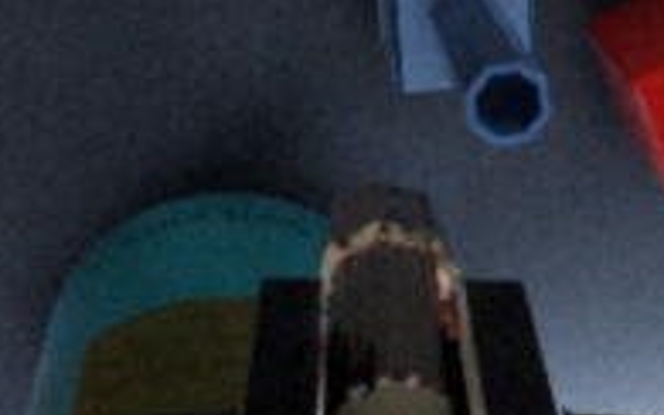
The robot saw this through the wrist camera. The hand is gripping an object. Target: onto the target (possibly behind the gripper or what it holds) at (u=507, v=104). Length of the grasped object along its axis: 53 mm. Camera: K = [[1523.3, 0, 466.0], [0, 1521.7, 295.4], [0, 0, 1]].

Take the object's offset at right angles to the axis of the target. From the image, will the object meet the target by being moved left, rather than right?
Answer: No

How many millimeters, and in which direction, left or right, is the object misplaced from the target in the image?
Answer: 22.9 mm, left

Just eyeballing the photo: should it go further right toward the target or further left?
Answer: It should go further right.

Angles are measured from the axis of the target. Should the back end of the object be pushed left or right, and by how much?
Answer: Right, 3°

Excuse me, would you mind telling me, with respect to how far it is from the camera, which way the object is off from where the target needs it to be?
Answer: Too far from the camera

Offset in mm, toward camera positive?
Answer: -1.5 mm

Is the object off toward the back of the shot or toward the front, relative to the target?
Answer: Toward the back
